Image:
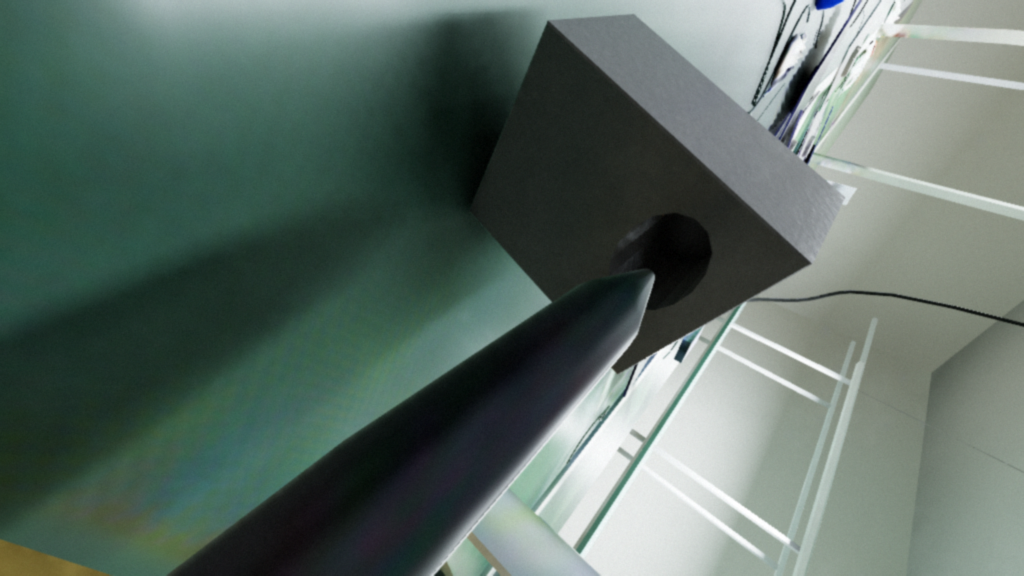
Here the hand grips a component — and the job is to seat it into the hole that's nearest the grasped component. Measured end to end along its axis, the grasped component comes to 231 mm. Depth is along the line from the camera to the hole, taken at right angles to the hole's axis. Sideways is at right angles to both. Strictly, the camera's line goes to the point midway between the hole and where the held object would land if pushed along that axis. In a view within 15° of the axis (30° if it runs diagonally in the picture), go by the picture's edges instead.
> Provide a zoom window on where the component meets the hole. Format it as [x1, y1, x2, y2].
[340, 46, 870, 576]
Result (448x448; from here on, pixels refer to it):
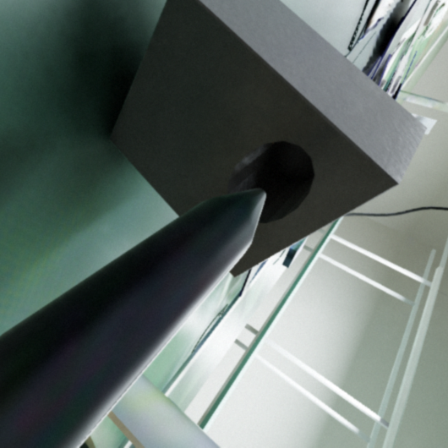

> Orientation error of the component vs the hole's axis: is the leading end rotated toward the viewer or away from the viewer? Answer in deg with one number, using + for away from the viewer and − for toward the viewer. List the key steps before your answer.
If it were straight, the component would be seen about 38° from end-on
It's seen about 49° from end-on
Its tail end leans 49 - 38 = 11° away from the viewer, so its leading end points toward the viewer
=> -11

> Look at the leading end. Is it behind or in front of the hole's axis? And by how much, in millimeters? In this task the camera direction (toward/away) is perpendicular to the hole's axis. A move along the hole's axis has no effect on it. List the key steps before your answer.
Leading end at (257, 196), hole at (265, 185)
Gap along the axis ≈ 13.1 mm
Pushed straight in, it lands at (275, 179)
Its miss has a component of 11.0 px toward the viewer
Scale that way ≈ 2.43 px/mm
Offset = 11.0 / 2.43 = 4.5 mm
=> 4.5 mm in front
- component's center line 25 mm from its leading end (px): (207, 240)
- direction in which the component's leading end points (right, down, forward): [0.73, -0.53, 0.43]
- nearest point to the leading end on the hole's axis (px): (248, 202)
